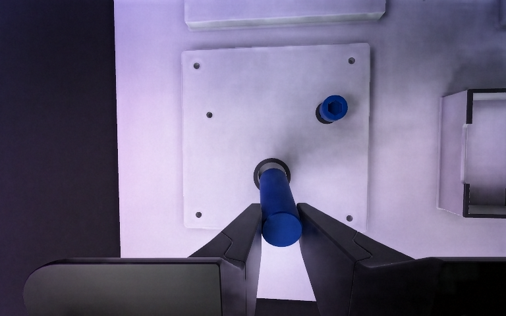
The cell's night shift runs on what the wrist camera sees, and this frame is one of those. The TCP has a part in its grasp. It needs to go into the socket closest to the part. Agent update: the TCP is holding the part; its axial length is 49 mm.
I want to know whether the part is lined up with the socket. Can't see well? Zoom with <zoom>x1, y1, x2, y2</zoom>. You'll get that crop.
<zoom>220, 120, 330, 230</zoom>
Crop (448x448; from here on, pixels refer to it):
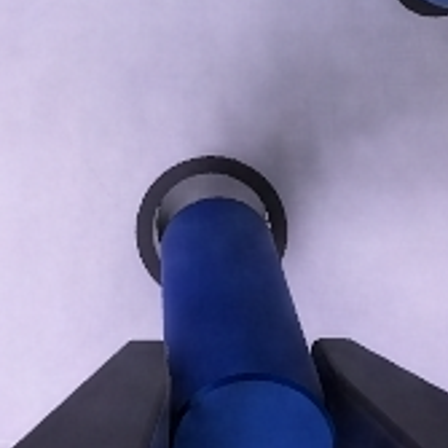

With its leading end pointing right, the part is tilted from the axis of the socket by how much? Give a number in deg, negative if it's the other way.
-4.4

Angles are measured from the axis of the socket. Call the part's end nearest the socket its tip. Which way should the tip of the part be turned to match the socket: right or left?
Right

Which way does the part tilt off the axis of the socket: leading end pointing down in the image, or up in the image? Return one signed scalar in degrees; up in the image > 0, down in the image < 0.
14.8

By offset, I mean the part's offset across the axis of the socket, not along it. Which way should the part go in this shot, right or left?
It should go left.

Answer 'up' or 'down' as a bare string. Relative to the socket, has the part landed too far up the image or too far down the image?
down
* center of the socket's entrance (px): (211, 231)
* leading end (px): (216, 248)
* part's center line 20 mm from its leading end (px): (227, 312)
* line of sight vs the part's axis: 23.2°
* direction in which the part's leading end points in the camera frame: [0.01, -0.30, 0.95]
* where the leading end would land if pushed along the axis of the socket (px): (216, 245)
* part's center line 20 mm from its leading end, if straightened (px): (215, 271)
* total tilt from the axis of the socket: 15.5°
